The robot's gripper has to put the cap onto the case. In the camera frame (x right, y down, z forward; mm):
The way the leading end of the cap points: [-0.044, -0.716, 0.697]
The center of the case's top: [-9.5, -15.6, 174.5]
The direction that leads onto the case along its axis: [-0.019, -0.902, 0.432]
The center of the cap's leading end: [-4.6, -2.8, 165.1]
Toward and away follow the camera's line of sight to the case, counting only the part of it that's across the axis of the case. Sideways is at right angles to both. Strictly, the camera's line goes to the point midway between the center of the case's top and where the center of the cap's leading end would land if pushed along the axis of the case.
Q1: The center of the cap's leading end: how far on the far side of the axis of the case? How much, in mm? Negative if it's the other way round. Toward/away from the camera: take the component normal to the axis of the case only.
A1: -3.2

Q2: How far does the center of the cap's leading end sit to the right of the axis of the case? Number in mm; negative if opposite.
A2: 4.5

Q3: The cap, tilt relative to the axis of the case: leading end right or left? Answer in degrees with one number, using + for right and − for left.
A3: -1

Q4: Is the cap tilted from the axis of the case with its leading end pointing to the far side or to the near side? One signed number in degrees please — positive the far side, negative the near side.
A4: 19
